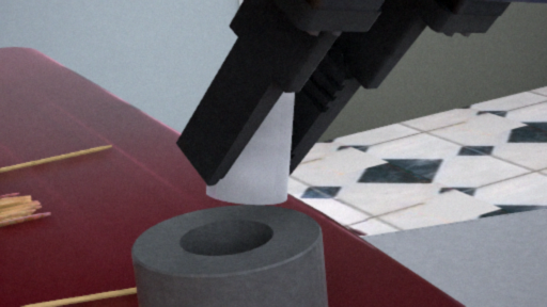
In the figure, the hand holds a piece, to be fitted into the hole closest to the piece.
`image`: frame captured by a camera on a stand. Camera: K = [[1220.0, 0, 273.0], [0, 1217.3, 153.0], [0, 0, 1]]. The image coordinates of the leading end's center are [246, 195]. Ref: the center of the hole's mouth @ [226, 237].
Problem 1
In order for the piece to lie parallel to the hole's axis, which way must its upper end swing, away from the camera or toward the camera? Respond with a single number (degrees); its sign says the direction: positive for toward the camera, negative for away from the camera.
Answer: 7
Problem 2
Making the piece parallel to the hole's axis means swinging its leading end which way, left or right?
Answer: right
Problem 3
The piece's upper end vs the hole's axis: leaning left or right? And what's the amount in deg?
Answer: right, 11°
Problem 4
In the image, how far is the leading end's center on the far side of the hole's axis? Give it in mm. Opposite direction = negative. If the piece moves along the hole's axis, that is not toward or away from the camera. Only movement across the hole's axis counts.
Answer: 6.6
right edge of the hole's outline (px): [274, 232]
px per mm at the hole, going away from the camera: 1.3
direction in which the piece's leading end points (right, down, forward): [-0.09, 0.98, 0.17]
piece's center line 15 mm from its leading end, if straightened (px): [241, 143]
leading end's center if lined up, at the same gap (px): [223, 206]
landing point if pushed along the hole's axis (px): [249, 226]
